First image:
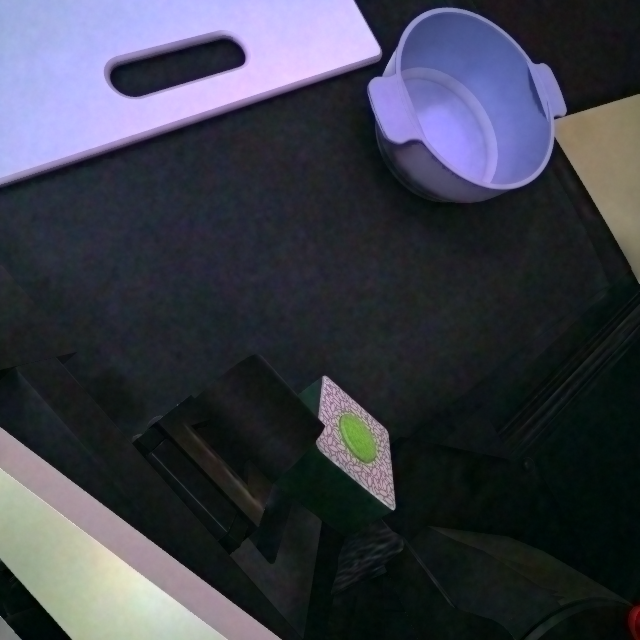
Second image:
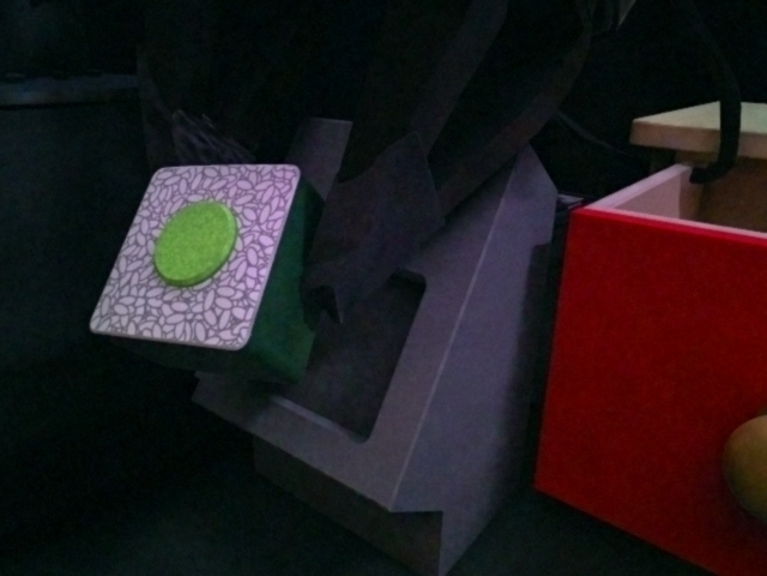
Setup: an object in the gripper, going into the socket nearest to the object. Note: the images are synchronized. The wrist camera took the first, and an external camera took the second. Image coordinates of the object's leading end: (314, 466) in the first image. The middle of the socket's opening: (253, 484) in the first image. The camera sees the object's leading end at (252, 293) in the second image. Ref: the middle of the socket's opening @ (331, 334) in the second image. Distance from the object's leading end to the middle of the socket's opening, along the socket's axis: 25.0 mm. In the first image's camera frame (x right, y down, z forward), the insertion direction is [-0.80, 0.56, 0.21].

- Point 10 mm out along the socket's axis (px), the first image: (274, 472)
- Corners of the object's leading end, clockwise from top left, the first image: (284, 402), (349, 455), (348, 541), (266, 480)
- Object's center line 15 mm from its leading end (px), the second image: (212, 262)
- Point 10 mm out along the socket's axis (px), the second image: (307, 324)
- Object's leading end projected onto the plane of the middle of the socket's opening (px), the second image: (318, 321)
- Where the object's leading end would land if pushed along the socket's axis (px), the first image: (260, 498)

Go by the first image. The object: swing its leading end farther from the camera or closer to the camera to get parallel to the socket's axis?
Closer

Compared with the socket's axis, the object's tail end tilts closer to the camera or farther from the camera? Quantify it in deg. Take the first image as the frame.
10.9 degrees closer

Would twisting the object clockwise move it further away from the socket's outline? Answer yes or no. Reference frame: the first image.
No

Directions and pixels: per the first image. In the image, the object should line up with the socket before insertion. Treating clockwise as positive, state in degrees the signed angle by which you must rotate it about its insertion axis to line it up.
+13.7°

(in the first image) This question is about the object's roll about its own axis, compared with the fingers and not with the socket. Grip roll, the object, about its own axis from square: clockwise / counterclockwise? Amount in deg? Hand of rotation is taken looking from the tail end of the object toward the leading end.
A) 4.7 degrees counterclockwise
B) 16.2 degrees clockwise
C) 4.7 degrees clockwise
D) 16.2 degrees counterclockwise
D

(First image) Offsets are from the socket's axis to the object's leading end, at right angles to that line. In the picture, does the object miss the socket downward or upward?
It misses downward in the picture.

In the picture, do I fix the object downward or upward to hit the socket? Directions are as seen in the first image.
Fix it upward in the picture.

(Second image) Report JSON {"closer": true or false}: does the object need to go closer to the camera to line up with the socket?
{"closer": true}

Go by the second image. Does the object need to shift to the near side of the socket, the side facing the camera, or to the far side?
near
